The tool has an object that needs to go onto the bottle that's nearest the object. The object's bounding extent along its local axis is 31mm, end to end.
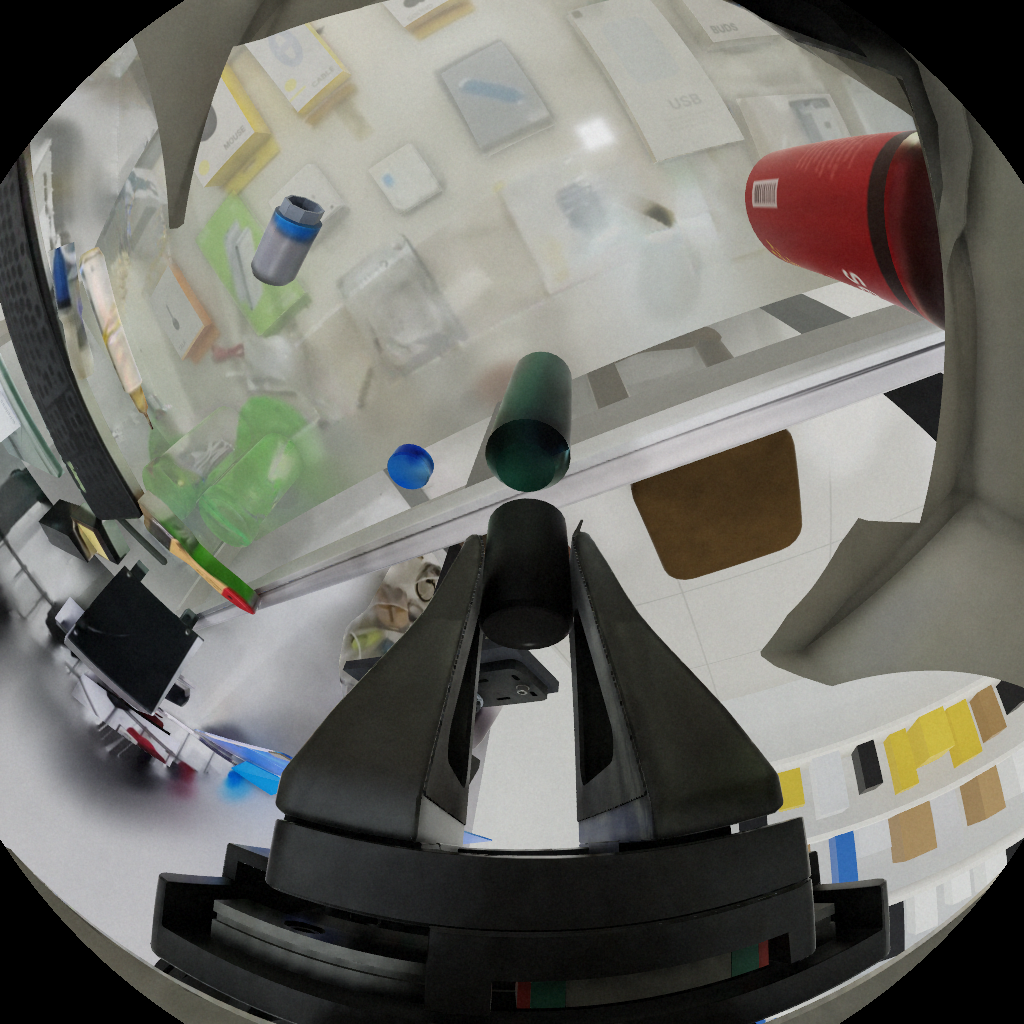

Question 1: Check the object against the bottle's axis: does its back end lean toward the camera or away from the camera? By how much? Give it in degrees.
3° away

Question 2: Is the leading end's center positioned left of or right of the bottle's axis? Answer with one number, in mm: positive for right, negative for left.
3.4

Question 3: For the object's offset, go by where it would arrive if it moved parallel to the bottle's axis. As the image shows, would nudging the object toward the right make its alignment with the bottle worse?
Yes

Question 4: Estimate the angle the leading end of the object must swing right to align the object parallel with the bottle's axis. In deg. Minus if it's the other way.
6

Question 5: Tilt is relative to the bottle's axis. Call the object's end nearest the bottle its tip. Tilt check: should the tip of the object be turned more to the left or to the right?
right

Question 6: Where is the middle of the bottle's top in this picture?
[525, 468]

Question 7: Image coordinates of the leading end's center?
[527, 527]

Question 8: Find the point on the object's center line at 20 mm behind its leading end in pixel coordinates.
[526, 588]

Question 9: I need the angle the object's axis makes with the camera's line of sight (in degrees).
45

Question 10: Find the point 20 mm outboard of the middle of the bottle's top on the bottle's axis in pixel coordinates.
[517, 507]

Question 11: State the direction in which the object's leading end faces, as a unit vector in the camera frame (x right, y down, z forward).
[0.03, -0.68, 0.73]

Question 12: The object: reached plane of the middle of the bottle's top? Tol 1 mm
no

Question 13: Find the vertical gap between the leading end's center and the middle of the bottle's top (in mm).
27.6

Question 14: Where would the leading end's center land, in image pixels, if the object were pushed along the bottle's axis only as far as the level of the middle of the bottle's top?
[536, 470]
